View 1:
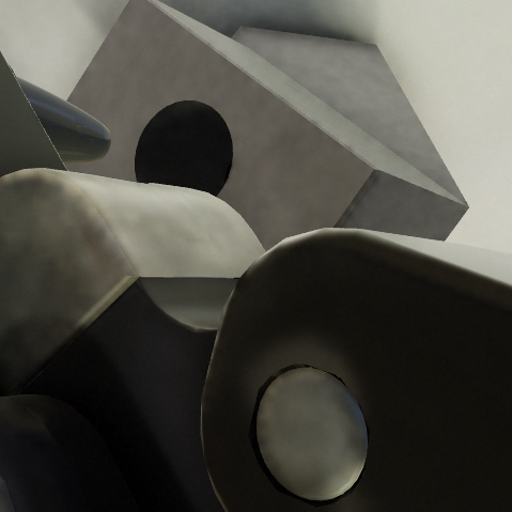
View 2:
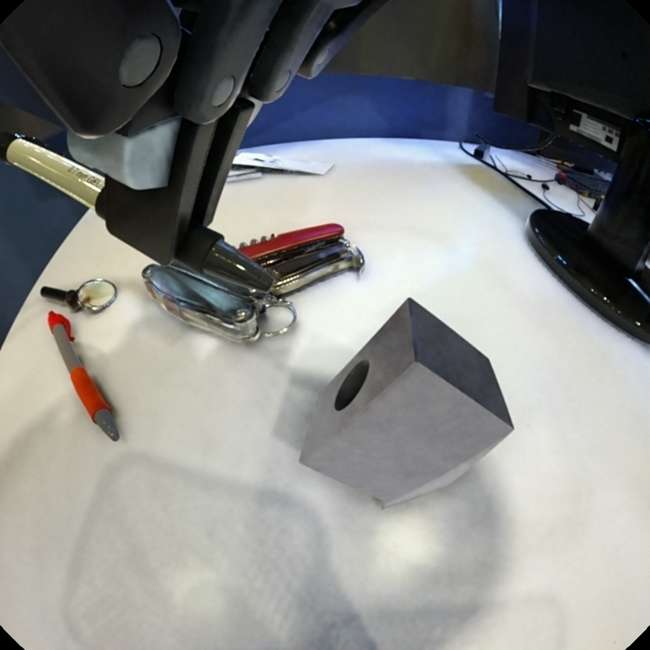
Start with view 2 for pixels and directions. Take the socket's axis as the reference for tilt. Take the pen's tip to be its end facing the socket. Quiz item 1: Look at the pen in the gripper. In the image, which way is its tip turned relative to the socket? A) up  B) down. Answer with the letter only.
A
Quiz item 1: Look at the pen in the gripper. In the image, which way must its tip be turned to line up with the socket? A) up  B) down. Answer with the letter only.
B
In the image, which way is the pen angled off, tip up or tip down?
Tip up
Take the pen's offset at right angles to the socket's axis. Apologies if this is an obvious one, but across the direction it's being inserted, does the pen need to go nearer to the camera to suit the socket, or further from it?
further
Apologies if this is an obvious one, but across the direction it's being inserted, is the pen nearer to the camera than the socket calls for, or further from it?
nearer
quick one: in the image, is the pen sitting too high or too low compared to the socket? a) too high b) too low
a
